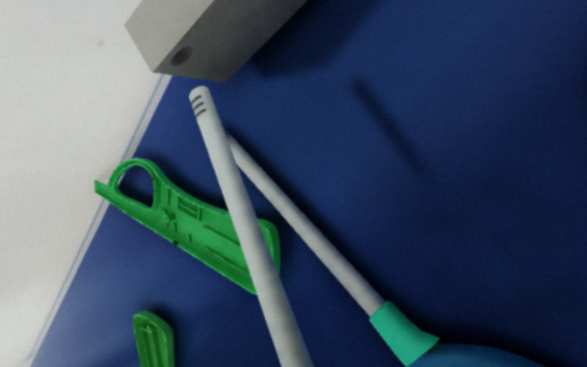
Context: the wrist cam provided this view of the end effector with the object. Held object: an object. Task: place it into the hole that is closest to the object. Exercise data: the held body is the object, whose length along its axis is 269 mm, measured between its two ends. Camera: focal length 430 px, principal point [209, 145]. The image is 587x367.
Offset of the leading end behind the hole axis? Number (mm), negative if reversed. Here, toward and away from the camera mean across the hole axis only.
-5.3

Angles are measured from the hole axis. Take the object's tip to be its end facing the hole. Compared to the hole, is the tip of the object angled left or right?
Right.

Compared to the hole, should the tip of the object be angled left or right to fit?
Left.

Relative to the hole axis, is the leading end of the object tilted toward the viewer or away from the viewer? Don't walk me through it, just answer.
Away

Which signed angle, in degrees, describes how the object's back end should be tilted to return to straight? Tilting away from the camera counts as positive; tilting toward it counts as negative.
+4.7°
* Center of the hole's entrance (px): [182, 56]
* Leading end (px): [198, 90]

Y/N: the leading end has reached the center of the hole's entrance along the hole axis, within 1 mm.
No
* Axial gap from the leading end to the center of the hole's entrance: 17.9 mm
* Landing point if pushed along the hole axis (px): [174, 52]
